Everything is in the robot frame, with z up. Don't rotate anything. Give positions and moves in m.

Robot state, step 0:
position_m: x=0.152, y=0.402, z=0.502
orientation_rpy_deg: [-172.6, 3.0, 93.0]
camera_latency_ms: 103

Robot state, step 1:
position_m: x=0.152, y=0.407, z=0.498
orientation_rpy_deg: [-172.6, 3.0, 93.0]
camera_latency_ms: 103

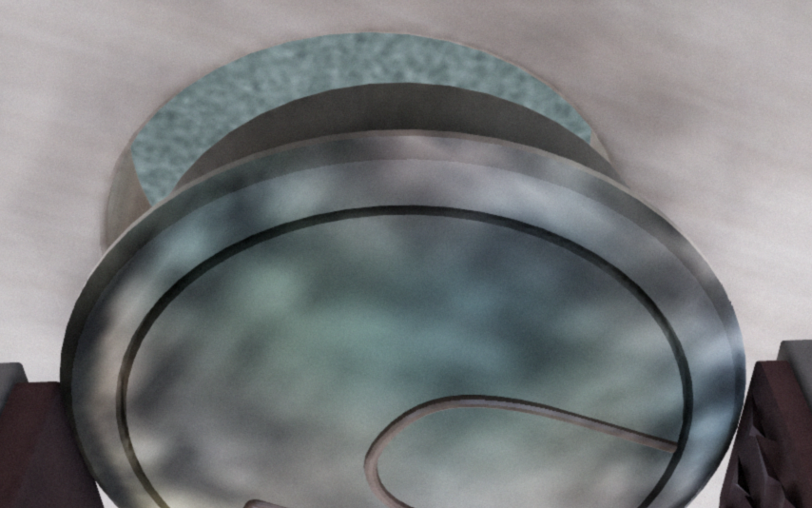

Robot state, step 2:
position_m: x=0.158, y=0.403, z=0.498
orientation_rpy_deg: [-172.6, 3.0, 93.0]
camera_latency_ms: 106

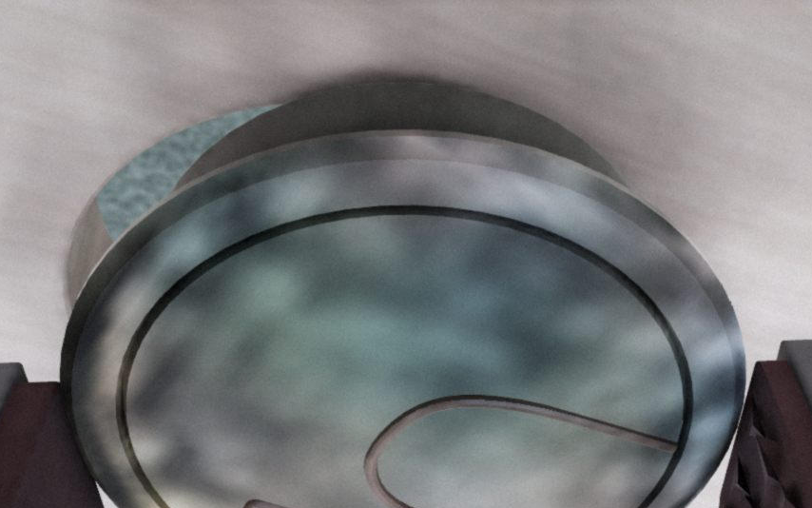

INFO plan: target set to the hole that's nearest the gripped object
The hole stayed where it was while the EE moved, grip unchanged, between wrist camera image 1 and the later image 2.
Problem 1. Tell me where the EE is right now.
x=0.158, y=0.403, z=0.498
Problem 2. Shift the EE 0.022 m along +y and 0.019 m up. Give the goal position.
x=0.158, y=0.425, z=0.517
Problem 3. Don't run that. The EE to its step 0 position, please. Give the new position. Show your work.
Now at x=0.158, y=0.403, z=0.498
Move by x=-0.006, y=-0.001, z=0.004
x: 0.158 - 0.006 = 0.152
y: 0.403 - 0.001 = 0.402
z: 0.498 + 0.004 = 0.502
So: x=0.152, y=0.402, z=0.502
